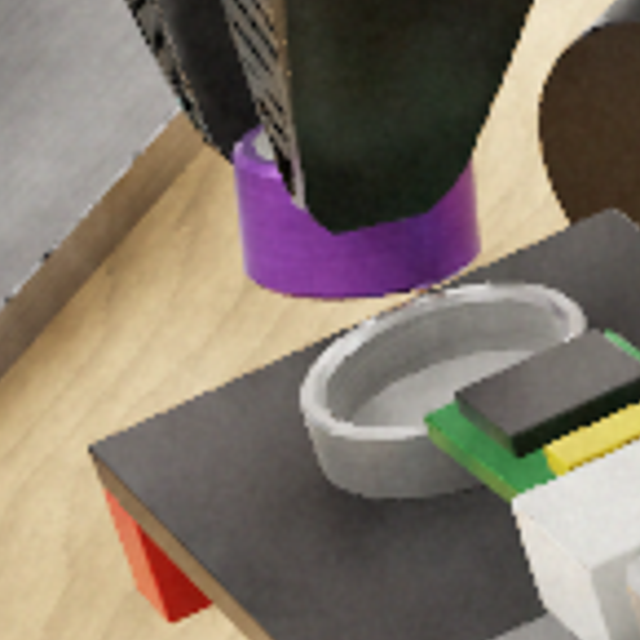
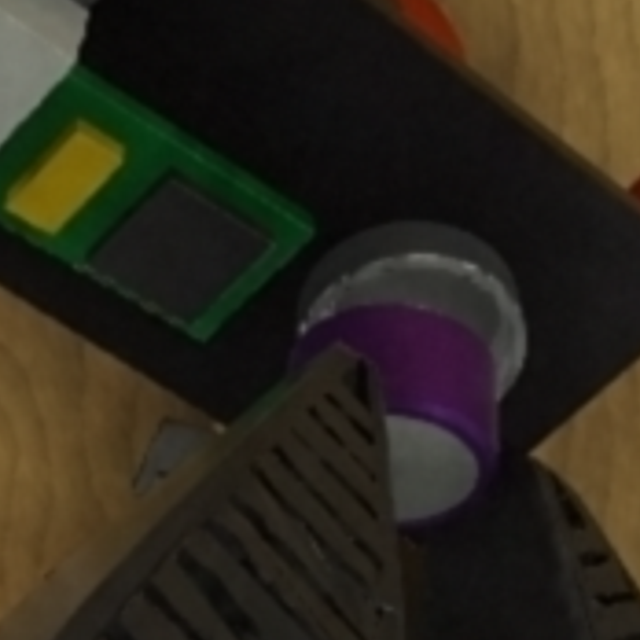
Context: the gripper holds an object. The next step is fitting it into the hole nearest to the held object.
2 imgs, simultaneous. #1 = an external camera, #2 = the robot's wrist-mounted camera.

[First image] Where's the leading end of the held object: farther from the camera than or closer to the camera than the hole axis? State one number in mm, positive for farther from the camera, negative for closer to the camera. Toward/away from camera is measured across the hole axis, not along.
-11.1
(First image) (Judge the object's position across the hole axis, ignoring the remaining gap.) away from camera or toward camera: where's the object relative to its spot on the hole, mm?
toward camera, 11.1 mm
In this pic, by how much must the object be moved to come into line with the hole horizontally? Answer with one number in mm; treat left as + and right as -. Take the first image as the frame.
-3.5 mm
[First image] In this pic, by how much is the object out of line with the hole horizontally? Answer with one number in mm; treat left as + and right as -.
+3.5 mm
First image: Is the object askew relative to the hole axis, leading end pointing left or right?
Left
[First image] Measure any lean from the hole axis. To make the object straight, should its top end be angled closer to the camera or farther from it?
It should be angled closer to the camera.
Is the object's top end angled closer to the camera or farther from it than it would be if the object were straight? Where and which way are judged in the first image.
It's angled farther from the camera.
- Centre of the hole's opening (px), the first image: [441, 358]
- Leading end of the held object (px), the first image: [362, 264]
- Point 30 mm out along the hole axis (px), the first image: [331, 15]
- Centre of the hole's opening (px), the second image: [412, 350]
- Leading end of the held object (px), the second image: [392, 366]
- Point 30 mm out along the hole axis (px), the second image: [445, 605]
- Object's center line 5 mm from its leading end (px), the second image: [390, 416]
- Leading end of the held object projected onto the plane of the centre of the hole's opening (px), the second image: [381, 260]
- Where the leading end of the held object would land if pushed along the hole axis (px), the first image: [417, 432]
